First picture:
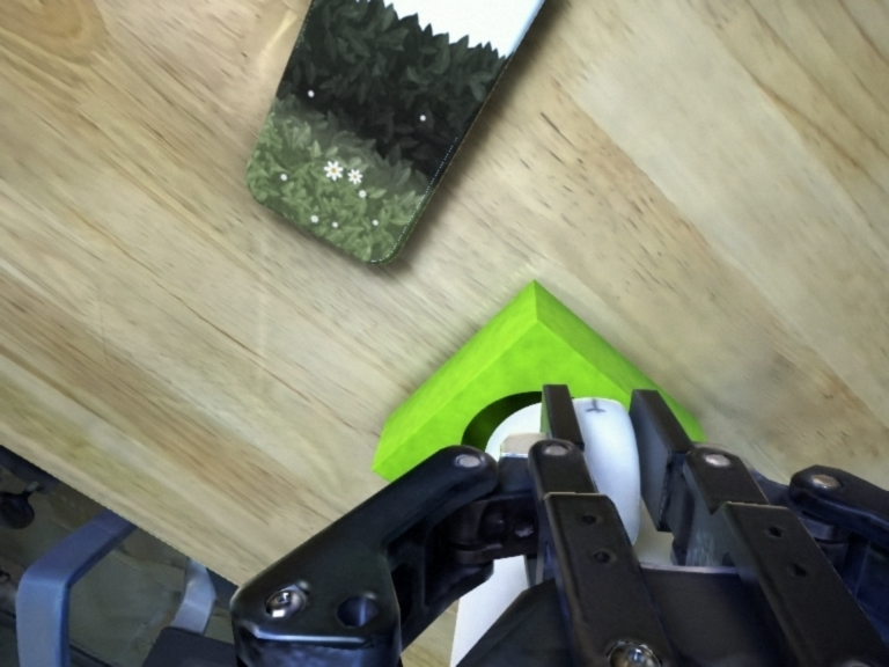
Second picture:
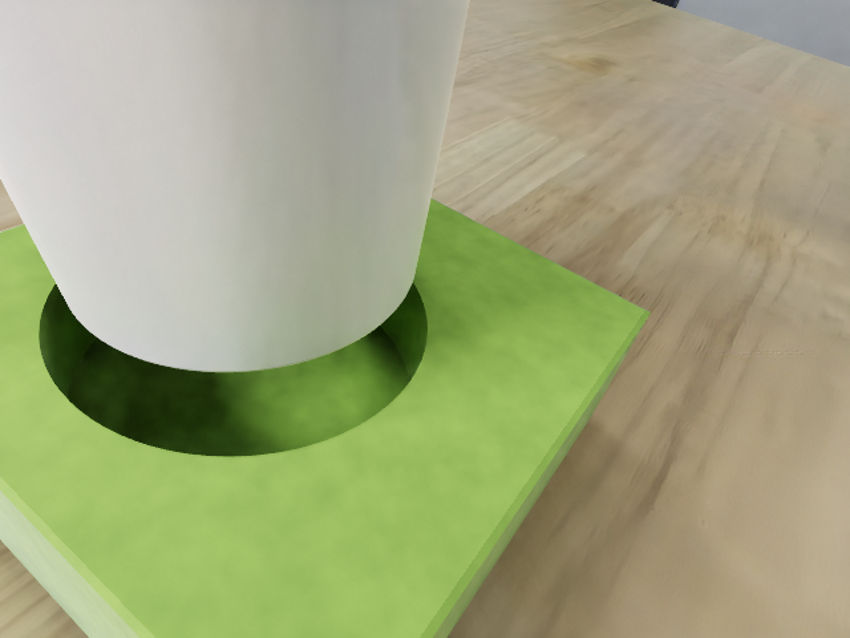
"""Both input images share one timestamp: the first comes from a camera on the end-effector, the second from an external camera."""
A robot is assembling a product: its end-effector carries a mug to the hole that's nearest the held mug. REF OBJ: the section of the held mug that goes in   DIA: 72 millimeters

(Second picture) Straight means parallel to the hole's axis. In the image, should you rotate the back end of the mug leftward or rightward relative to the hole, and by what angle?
Rightward, 5°
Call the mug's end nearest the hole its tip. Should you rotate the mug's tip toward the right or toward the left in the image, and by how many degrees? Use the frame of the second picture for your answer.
Toward the left, 5°
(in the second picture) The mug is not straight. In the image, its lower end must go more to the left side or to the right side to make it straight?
left
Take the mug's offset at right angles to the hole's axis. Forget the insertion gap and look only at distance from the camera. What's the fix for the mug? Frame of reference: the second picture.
Move it toward the camera.
